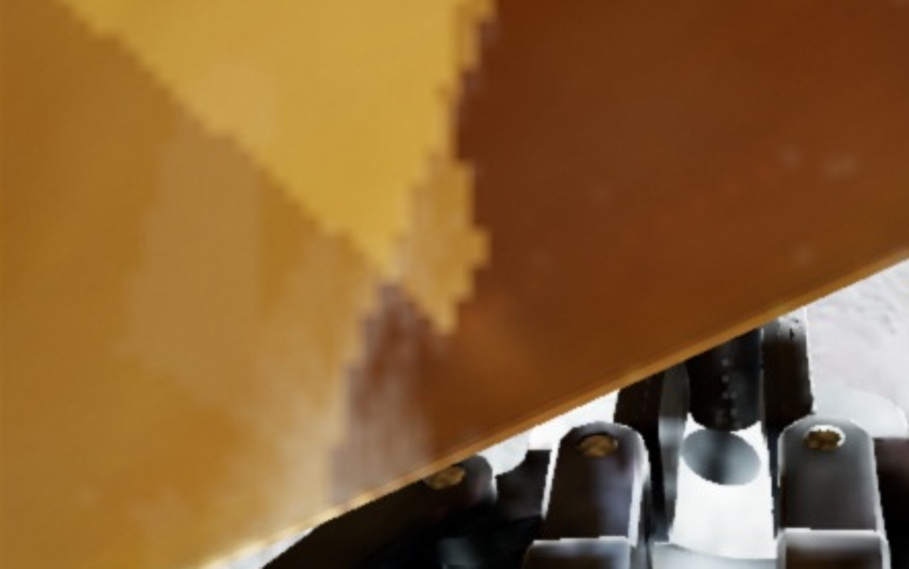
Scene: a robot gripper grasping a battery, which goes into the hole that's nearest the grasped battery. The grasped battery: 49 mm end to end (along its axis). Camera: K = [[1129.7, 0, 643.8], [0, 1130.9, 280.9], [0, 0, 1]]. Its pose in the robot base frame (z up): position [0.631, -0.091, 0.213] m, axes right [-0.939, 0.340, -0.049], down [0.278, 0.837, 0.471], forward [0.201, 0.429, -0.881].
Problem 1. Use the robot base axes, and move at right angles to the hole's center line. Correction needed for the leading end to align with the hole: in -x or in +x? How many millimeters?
0.4 mm -x
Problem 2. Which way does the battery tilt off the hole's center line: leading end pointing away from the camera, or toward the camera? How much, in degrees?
3° toward
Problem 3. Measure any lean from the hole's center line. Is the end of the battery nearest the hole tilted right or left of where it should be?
right
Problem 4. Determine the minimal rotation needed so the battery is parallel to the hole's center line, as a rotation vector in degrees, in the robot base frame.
[-4, 2, -14]
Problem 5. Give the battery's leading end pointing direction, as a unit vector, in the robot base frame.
[0.26, 0.96, 0.08]
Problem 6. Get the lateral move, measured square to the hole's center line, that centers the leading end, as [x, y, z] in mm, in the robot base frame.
[-0.4, 0.2, 0.0]
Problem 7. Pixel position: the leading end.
[727, 418]
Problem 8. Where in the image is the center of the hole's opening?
[720, 456]
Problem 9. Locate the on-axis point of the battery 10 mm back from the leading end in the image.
[723, 365]
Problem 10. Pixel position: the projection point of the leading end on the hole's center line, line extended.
[729, 418]
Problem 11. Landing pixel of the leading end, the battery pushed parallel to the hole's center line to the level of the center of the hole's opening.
[718, 455]
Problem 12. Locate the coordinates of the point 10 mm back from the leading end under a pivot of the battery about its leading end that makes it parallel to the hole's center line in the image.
[738, 368]
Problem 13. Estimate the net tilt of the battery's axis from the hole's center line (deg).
15
